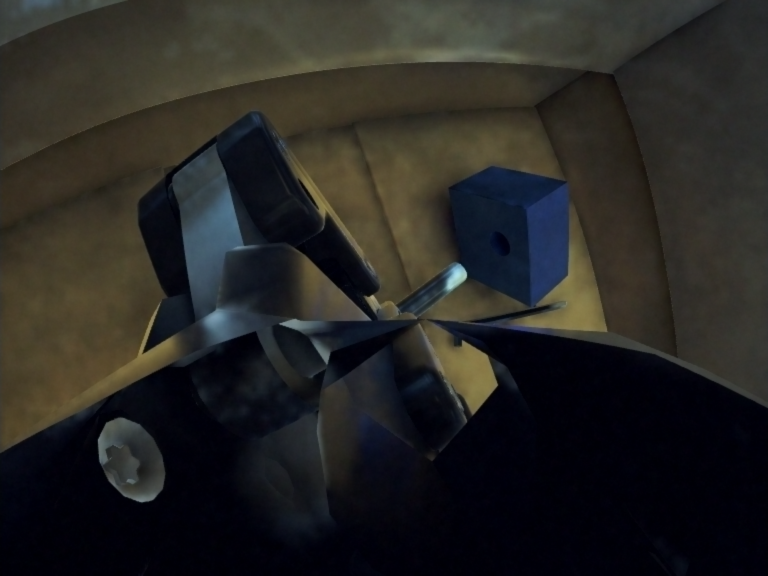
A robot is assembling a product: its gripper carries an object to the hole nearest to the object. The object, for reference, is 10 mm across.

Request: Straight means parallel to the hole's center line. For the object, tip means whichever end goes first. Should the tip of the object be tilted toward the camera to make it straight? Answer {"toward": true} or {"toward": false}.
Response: {"toward": true}
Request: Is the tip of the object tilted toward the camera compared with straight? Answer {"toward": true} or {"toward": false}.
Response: {"toward": false}
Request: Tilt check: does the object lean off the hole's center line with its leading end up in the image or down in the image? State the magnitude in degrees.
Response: Up, 2.7°
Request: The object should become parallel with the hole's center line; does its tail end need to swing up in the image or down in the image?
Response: Up
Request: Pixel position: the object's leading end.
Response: x=459, y=271
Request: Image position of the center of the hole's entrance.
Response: x=499, y=243
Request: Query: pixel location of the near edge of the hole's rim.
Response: x=506, y=238
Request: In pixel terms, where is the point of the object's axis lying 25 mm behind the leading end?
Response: x=421, y=299
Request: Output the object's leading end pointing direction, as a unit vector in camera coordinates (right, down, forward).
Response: [0.75, -0.52, 0.42]
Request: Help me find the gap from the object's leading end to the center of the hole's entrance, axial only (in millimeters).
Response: 30 mm
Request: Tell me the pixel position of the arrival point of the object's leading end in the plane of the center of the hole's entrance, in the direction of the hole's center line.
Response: x=501, y=242
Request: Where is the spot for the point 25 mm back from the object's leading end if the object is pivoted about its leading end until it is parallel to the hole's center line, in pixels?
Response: x=418, y=298
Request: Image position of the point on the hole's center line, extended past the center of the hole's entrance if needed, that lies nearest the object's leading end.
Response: x=457, y=272
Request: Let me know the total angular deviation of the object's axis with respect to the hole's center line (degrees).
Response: 4.6°
